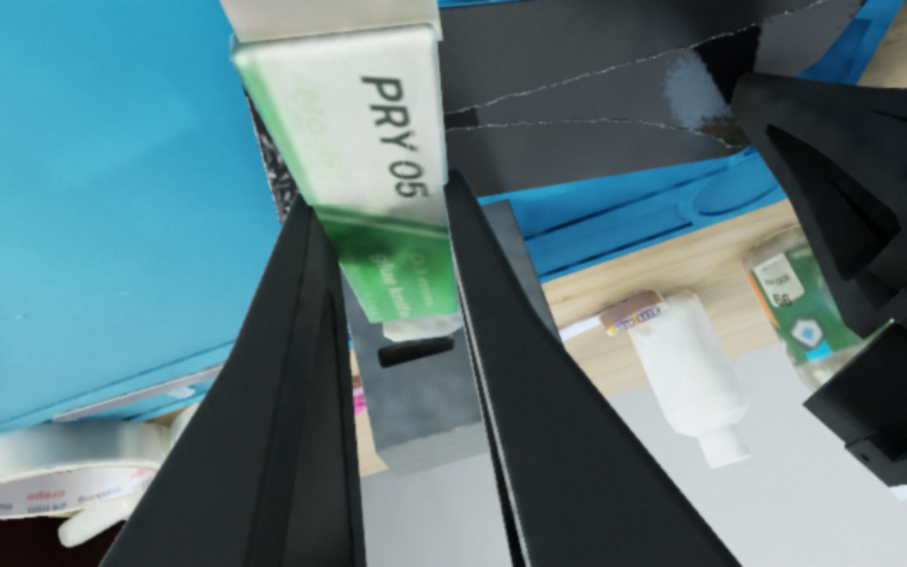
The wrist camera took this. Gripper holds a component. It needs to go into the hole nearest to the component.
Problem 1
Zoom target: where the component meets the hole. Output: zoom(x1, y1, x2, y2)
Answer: zoom(320, 130, 680, 490)
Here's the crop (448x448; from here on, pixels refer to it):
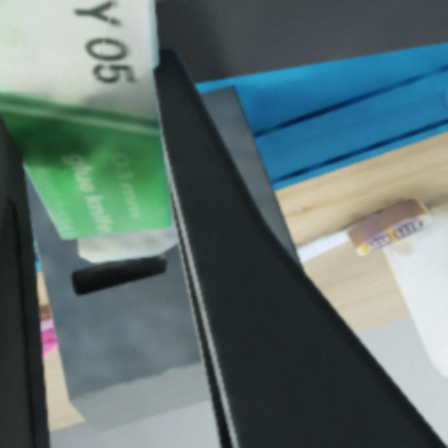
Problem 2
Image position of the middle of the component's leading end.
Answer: (128, 258)
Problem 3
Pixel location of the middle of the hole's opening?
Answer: (120, 271)
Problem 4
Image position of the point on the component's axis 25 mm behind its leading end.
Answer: (115, 210)
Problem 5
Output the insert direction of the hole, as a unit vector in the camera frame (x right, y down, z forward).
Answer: [0.04, 0.43, 0.90]
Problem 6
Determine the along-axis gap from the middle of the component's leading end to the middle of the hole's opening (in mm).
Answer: 23.6
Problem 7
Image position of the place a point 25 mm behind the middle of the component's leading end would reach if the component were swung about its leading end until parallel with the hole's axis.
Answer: (116, 210)
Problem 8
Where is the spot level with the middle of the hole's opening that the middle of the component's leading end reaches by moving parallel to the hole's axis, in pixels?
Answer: (136, 293)
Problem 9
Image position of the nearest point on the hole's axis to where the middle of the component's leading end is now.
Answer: (110, 234)
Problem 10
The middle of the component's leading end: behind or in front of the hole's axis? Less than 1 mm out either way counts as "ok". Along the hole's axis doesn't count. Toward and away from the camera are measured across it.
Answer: In front
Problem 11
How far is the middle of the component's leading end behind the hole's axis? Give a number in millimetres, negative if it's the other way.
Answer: -6.4
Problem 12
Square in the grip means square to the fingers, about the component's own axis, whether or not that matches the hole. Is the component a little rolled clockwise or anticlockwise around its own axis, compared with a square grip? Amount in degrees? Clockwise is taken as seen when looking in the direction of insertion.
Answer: 0°
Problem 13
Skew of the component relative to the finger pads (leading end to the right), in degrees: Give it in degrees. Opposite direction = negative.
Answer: -1
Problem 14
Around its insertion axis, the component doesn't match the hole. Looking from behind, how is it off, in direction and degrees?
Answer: Clockwise by 7°
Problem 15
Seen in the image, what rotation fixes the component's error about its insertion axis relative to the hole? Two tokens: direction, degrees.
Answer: anticlockwise 7
